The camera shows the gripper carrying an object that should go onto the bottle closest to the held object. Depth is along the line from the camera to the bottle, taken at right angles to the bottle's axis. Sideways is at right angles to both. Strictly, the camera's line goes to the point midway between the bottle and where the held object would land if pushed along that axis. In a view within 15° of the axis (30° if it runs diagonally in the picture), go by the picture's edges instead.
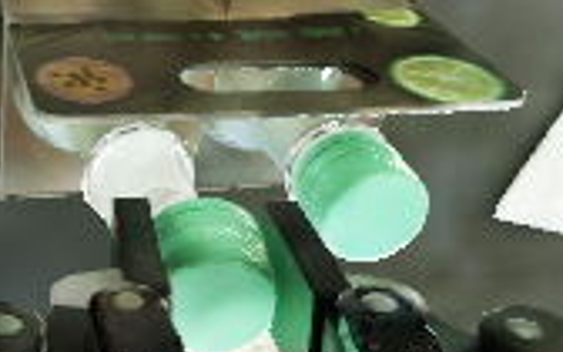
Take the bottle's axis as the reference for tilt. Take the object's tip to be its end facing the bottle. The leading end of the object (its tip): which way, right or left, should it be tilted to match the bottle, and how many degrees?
Left, 9°
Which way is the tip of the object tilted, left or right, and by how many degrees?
Right, 9 degrees
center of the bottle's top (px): [157, 220]
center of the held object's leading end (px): [199, 246]
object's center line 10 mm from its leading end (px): [206, 279]
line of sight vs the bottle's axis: 40 degrees
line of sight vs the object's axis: 41 degrees
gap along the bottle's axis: 12 mm
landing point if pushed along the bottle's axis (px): [183, 211]
